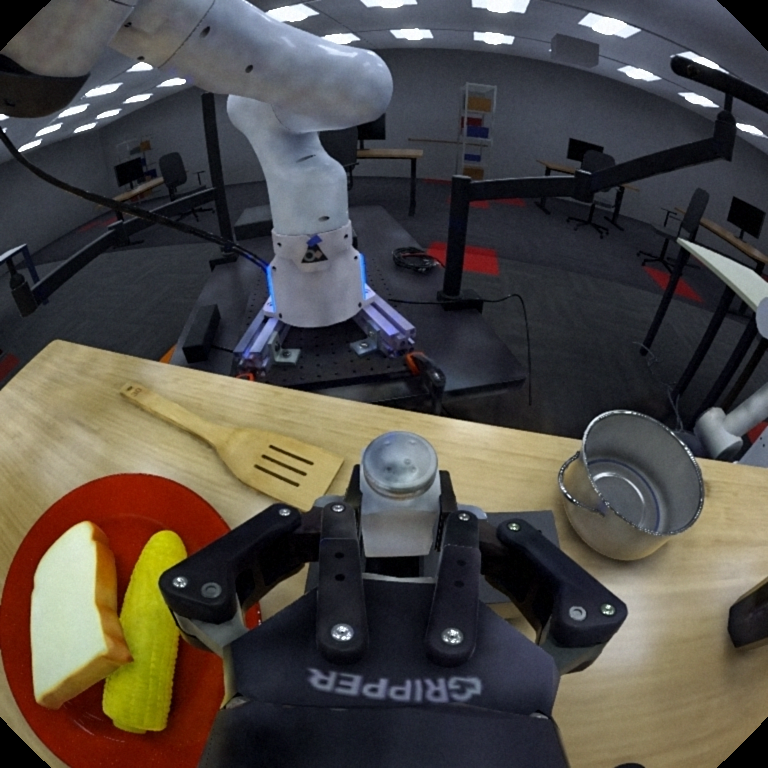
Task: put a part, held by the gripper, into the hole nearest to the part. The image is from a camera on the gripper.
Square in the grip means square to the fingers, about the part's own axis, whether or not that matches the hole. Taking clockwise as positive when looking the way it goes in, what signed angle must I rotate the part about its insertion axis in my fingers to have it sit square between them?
6°
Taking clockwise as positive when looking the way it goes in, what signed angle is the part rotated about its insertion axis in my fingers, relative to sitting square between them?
-6°
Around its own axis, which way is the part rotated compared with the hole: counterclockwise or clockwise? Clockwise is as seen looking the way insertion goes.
counterclockwise
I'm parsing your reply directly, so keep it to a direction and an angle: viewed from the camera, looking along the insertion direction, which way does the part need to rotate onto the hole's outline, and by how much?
clockwise 5°
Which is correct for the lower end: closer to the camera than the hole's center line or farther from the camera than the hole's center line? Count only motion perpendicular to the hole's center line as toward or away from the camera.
farther
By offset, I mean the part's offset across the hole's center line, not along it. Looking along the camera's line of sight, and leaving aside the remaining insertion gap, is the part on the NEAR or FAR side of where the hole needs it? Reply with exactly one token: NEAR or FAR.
FAR
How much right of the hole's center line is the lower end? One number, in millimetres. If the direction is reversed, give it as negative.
0.7
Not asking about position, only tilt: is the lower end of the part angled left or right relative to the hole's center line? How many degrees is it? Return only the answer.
0°
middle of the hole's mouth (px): (392, 559)
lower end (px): (395, 527)
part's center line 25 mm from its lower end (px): (397, 506)
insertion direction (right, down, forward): [0.00, 0.75, 0.66]
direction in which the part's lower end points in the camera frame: [0.00, 0.75, 0.66]
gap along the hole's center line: 8.2 mm
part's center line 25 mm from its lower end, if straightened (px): (397, 506)
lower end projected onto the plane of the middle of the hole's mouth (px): (395, 533)
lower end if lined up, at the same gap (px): (392, 554)
